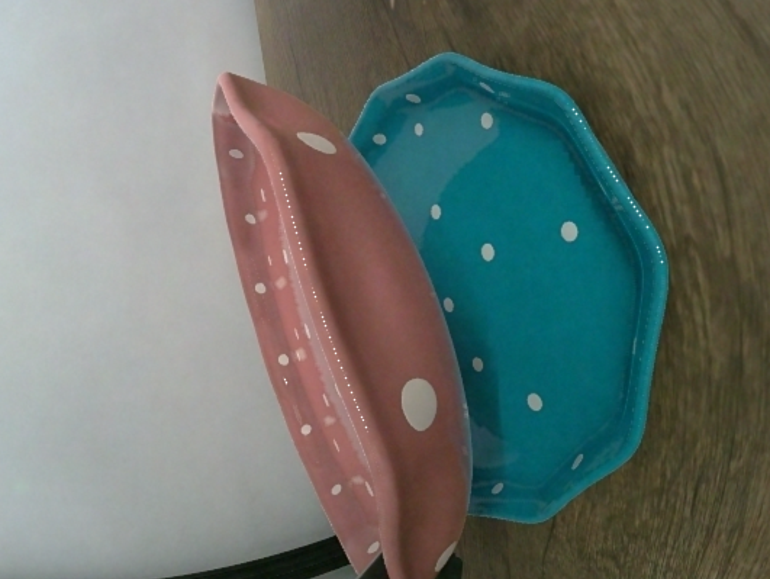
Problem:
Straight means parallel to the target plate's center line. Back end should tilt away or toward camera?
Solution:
toward

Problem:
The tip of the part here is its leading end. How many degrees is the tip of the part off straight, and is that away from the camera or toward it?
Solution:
9°, toward the camera

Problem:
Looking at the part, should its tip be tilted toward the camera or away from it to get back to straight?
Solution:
away

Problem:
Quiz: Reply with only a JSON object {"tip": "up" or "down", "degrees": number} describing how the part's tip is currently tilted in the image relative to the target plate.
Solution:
{"tip": "up", "degrees": 7}

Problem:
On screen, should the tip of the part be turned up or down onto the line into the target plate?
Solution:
down

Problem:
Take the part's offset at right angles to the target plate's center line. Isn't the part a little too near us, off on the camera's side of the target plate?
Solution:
No

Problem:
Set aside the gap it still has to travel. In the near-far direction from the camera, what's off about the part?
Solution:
It's too far from the camera.

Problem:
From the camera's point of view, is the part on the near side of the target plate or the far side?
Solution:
The far side.

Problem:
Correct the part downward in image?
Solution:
No

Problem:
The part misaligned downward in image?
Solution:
Yes
